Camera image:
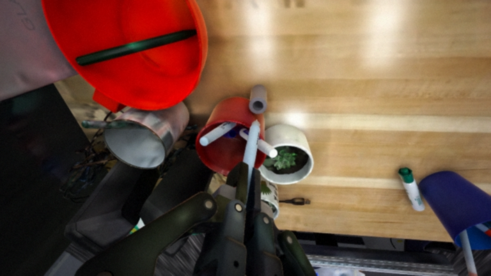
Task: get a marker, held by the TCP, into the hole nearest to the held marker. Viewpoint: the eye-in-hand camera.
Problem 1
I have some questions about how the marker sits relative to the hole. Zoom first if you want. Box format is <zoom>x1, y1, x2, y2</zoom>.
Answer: <zoom>200, 70, 300, 170</zoom>
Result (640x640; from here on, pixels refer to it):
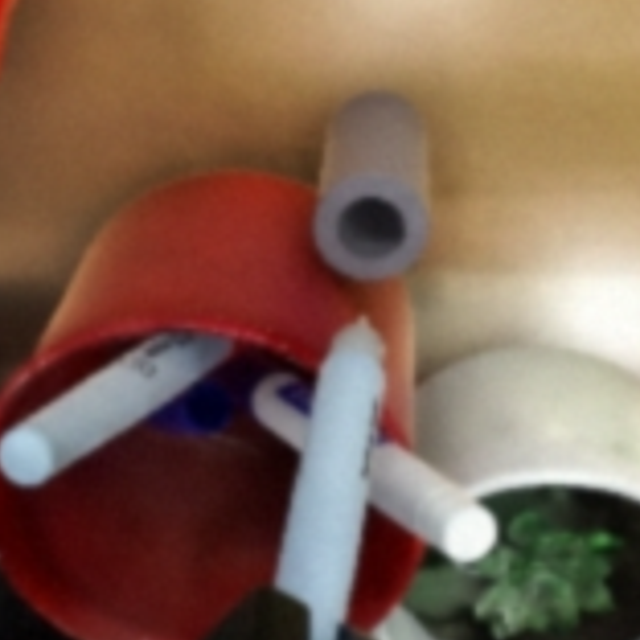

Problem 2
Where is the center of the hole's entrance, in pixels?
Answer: [371, 228]

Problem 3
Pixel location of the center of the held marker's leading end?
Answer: [363, 318]

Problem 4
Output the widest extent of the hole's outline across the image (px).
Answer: 68 px

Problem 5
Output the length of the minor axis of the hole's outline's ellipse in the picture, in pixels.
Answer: 62 px

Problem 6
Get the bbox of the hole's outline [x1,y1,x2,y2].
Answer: [337, 197, 405, 259]

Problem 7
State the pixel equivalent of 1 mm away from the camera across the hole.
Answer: 4.8

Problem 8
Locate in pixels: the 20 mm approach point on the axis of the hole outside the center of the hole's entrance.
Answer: [367, 276]

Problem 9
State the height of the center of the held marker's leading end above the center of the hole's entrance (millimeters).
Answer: 35.1 mm

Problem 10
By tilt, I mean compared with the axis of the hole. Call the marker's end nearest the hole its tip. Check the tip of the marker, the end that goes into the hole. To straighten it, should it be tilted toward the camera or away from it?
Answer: Away from it

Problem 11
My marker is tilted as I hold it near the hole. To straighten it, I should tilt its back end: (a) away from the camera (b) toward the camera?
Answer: b

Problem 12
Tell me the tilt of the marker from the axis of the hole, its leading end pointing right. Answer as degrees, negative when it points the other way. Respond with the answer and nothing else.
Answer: 4
